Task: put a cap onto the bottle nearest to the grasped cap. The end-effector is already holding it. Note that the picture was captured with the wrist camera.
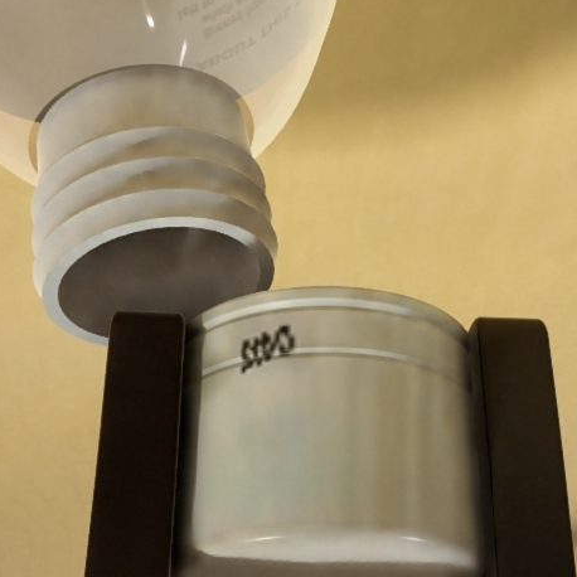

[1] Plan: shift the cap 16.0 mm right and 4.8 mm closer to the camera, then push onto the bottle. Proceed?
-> Not yet. That move goes the wrong way. Tilt the cap's tail end 11° right and 5° closer to the camera, pivoting on its leading end. Shift the cap 16.0 mm left and 4.8 mm closer to the camera. Then push it straight on.
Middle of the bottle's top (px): (161, 287)
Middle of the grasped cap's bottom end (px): (323, 352)
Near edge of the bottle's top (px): (142, 219)
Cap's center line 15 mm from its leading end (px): (324, 494)
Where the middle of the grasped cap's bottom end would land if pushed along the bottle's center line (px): (307, 282)
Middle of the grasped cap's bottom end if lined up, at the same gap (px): (169, 360)
